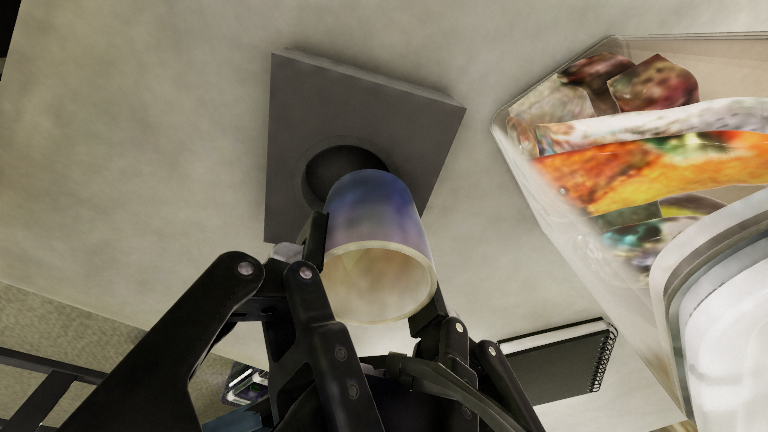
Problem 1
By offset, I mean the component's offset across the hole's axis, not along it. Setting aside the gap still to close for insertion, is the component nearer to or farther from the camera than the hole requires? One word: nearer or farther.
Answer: farther
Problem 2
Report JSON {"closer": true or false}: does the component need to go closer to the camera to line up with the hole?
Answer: {"closer": true}
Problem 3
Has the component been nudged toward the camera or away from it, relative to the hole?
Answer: Away from it
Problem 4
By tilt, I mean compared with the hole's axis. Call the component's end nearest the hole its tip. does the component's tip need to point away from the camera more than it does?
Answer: yes
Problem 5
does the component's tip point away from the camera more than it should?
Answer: no
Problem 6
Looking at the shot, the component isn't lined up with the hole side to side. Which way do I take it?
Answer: Left
